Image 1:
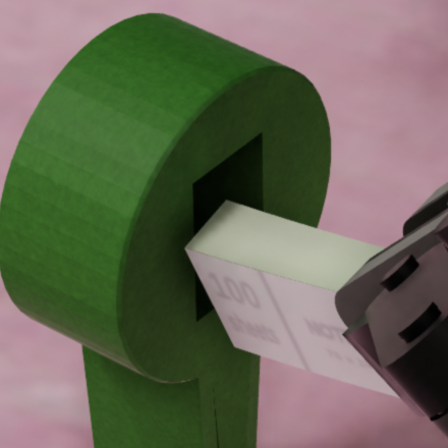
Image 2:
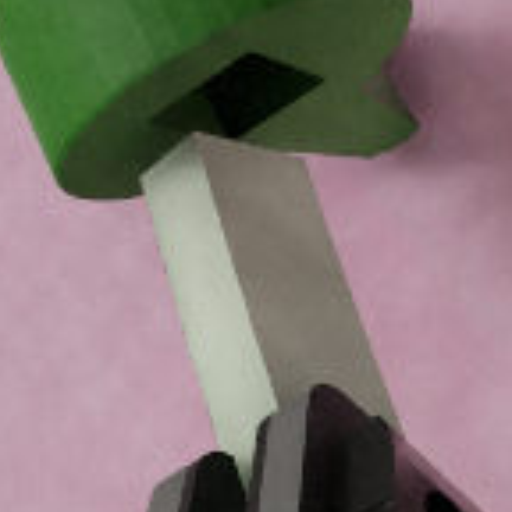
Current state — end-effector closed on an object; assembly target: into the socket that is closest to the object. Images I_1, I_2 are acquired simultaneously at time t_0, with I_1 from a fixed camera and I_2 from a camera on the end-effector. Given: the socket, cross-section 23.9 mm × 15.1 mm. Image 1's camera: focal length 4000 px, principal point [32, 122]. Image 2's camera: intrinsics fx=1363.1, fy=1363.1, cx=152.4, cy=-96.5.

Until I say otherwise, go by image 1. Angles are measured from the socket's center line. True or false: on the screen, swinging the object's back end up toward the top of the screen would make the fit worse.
True

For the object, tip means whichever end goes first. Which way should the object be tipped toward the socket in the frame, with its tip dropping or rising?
rising

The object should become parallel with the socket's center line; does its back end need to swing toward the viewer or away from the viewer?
away

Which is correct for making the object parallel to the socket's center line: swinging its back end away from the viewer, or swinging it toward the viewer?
away

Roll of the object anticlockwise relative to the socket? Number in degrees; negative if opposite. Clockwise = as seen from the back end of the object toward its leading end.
14

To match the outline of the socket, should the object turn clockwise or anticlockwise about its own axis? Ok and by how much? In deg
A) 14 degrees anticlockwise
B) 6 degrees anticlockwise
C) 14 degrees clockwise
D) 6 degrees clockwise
C

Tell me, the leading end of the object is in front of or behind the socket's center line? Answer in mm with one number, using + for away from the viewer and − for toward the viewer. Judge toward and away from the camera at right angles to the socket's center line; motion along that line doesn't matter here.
-3.2
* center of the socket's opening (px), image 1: [229, 227]
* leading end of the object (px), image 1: [230, 273]
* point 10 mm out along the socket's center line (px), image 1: [286, 254]
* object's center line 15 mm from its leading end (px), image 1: [312, 295]
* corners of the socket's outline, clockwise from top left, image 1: [192, 183], [262, 131], [264, 269], [196, 322]
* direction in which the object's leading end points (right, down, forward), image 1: [-0.70, -0.17, 0.69]
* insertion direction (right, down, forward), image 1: [-0.75, -0.35, 0.55]
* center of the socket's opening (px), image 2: [239, 100]
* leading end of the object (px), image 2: [223, 167]
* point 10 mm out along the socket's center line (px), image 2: [279, 174]
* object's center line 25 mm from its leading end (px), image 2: [295, 364]
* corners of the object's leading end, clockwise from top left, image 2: [139, 178], [193, 130], [304, 157], [251, 200]
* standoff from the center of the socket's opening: 5.2 mm
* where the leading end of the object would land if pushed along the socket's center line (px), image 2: [204, 130]
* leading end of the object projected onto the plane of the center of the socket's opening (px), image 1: [200, 259]
